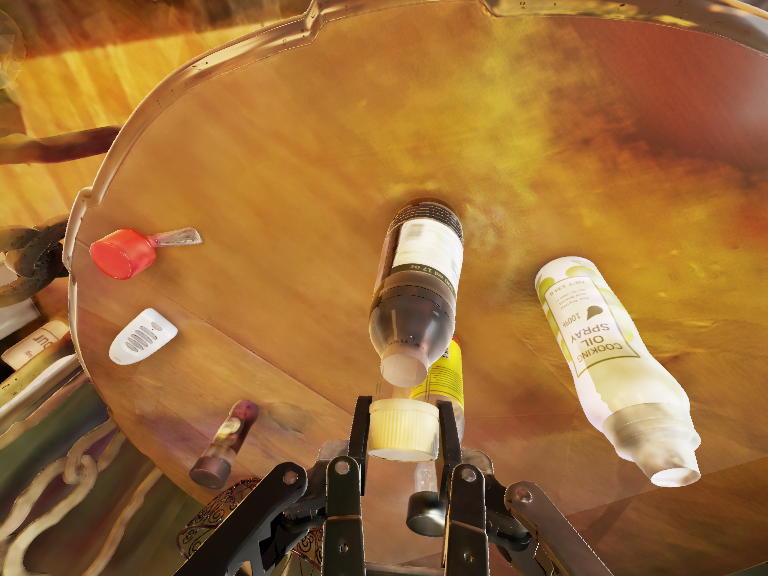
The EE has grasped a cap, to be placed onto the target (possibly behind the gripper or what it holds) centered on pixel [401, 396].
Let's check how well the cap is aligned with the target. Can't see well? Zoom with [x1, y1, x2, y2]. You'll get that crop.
[320, 340, 450, 470]
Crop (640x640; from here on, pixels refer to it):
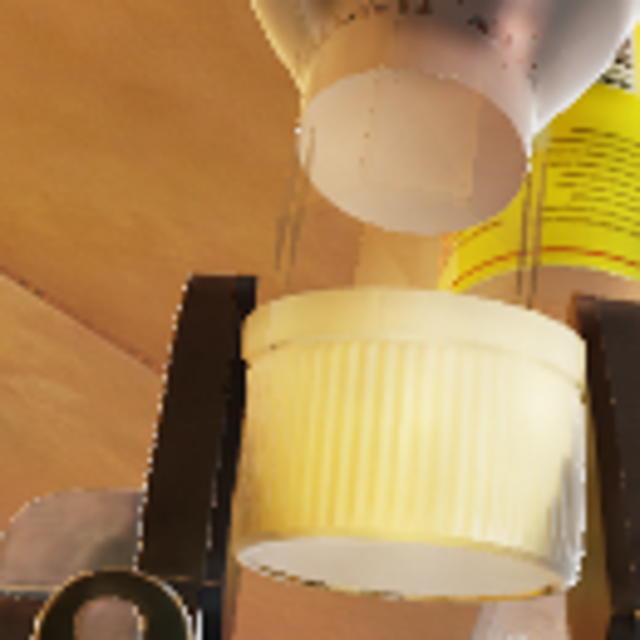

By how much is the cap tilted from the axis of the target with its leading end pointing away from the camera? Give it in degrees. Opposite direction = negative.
-22

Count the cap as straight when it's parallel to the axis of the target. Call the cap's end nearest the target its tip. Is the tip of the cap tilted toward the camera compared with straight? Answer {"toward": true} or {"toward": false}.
{"toward": true}

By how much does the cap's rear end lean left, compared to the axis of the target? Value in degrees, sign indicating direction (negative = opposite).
-5

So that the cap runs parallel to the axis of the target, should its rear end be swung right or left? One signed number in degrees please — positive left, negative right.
5

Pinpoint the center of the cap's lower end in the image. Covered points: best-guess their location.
[412, 343]

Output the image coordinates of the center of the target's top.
[403, 277]

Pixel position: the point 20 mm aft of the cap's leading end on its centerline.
[401, 571]

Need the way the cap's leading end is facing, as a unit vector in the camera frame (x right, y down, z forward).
[0.08, -0.82, 0.57]

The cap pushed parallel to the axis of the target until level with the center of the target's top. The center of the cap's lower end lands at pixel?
[421, 275]

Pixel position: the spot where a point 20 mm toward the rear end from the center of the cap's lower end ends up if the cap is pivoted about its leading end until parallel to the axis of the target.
[387, 535]

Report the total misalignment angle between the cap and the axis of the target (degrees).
22 deg

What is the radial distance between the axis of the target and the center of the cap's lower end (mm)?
1.9 mm
